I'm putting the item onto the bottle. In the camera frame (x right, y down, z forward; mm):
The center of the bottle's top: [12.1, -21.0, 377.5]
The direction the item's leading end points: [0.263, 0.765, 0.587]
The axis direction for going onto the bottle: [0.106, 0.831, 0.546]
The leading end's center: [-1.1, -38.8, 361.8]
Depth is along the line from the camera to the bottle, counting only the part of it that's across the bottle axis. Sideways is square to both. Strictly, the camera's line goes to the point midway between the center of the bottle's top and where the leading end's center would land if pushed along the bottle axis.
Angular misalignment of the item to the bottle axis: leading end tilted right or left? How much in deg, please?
9 deg right

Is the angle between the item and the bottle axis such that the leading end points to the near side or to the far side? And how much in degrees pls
4 deg to the far side

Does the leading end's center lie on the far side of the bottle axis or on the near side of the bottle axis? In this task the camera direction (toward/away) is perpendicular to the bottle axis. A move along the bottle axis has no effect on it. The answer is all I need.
near side

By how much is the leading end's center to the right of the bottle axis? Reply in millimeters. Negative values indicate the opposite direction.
-10.8
